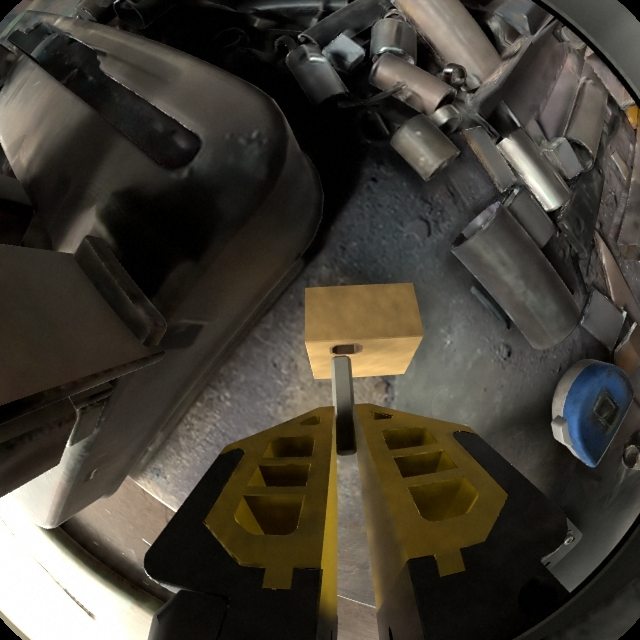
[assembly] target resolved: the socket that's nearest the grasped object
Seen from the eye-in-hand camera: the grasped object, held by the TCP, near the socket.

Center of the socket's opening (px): (346,349)
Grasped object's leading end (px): (340,357)
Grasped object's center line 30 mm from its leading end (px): (345,440)
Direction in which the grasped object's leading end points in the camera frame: [-0.03, -0.84, 0.54]
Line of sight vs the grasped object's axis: 64.6°
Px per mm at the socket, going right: 2.7

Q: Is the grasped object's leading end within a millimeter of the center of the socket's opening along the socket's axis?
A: No
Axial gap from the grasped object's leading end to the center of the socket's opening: 4 mm
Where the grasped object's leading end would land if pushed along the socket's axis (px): (339,345)

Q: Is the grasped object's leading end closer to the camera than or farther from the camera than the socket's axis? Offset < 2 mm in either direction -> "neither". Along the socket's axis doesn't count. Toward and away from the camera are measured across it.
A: Closer
